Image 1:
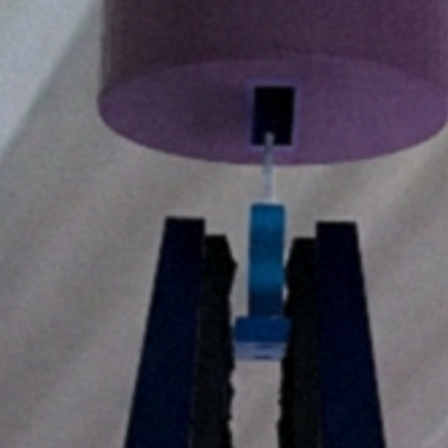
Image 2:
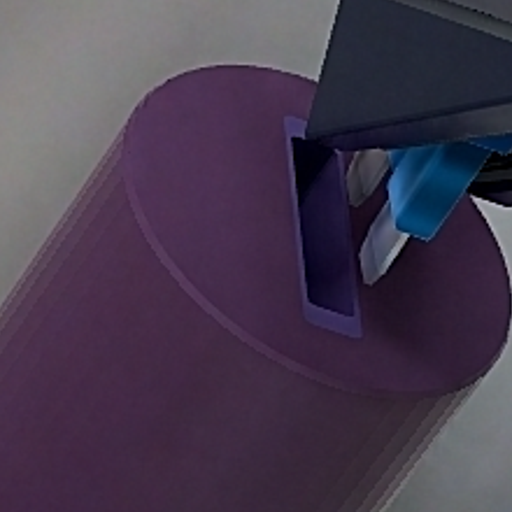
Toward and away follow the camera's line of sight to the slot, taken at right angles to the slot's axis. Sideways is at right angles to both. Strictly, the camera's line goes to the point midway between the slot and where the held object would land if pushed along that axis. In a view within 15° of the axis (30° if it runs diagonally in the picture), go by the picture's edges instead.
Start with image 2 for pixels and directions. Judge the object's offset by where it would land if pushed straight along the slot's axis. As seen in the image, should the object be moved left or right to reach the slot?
Left

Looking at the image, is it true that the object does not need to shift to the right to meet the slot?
Yes

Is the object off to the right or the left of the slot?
It's off to the right.

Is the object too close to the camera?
Yes.

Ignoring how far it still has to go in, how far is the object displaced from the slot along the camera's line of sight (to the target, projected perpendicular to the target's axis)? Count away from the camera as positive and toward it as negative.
-4 mm

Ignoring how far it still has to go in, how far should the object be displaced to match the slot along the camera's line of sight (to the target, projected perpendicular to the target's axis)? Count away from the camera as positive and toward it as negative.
+4 mm

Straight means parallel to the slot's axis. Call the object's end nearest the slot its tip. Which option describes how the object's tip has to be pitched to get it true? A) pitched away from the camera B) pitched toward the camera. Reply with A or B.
A

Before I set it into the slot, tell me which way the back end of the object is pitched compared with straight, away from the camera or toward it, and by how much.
Away from the camera by 5°

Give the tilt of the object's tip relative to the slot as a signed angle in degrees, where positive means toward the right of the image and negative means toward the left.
+3°

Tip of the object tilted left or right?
Right

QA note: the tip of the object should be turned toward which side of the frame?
Left
